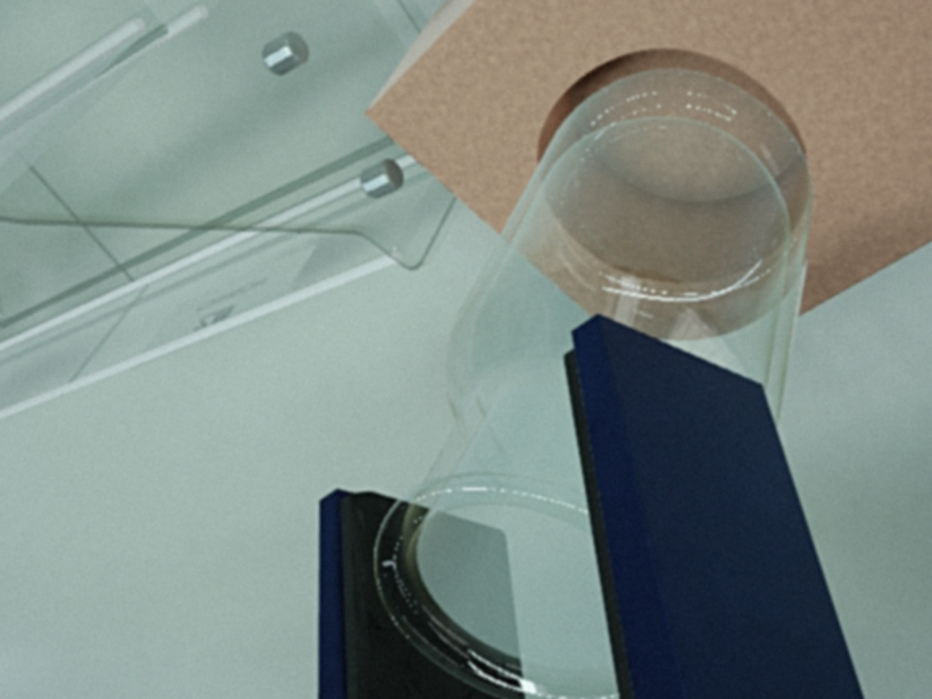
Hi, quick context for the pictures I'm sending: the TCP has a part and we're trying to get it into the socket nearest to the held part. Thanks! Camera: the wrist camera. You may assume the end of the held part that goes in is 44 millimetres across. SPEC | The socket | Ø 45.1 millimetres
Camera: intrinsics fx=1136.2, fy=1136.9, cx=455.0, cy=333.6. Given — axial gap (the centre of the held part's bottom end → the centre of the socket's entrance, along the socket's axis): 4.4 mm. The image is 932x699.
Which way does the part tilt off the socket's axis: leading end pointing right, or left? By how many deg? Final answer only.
2° right
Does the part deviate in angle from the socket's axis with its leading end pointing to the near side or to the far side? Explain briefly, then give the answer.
If it were straight, the part would be seen about 34° from end-on
It's seen about 31° from end-on
Its back end leans 34 - 31 = 3° to the near side, so its leading end points to the far side
=> far side
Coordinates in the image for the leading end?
(675, 191)
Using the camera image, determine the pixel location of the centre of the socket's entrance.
(668, 174)
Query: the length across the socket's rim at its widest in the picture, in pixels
275
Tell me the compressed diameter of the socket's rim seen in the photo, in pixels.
231
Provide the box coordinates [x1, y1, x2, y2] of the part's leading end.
[547, 65, 813, 299]
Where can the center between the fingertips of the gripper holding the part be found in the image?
(529, 453)
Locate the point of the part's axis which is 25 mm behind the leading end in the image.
(645, 274)
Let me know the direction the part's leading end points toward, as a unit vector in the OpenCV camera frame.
[0.32, -0.59, 0.74]
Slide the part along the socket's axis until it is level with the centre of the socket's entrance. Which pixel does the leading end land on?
(679, 176)
